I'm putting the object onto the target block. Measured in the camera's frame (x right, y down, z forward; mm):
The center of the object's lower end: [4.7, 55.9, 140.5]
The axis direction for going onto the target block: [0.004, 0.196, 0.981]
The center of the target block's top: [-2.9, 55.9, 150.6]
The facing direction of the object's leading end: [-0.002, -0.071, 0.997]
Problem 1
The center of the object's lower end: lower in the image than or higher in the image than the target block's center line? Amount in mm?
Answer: lower, 2 mm

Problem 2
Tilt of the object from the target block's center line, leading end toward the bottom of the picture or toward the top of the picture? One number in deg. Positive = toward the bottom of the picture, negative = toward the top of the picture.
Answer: -15.4

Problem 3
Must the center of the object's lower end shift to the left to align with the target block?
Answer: yes
